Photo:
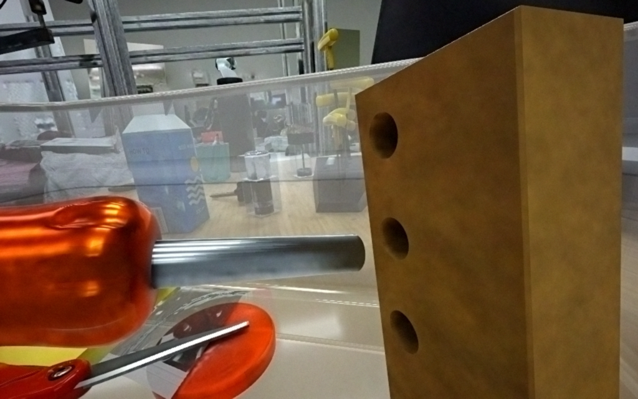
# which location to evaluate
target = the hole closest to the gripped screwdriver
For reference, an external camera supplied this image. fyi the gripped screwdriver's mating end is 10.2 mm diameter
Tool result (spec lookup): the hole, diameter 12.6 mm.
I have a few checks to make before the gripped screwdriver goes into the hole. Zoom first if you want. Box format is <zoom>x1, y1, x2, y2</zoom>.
<zoom>210, 130, 450, 370</zoom>
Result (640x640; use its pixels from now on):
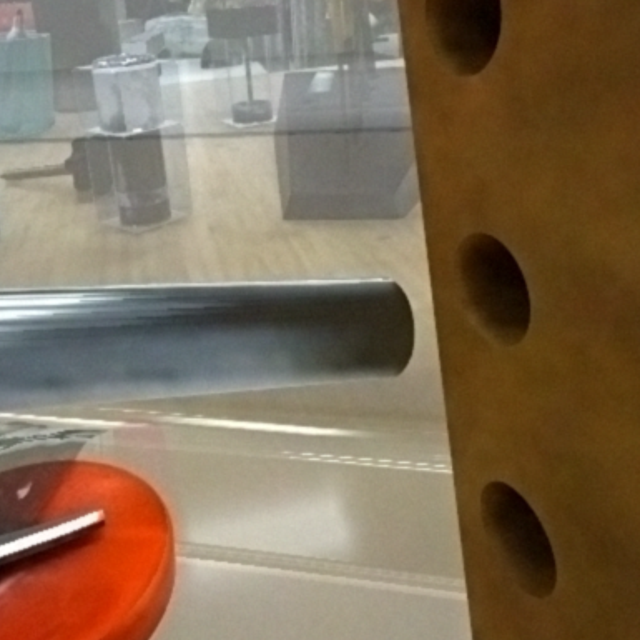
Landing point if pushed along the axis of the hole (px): [483, 299]

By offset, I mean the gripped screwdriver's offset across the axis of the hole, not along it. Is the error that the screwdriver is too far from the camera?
Yes

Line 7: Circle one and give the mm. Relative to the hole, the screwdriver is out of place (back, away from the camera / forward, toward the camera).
Back, away from the camera, 2 mm
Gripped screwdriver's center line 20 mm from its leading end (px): [203, 337]
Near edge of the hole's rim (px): [524, 279]
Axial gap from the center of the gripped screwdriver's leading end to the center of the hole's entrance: 12 mm
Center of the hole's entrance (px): [489, 289]
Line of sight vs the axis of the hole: 55°
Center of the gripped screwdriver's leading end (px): [391, 326]

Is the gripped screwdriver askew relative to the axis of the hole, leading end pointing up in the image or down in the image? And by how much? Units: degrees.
Down, 11°

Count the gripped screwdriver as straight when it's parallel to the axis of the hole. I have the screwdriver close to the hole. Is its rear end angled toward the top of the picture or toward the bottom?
Top
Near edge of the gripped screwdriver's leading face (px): [416, 319]

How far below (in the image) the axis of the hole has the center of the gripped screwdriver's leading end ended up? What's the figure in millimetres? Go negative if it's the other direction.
+1

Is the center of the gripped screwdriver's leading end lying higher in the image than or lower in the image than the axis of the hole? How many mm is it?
Lower, 1 mm
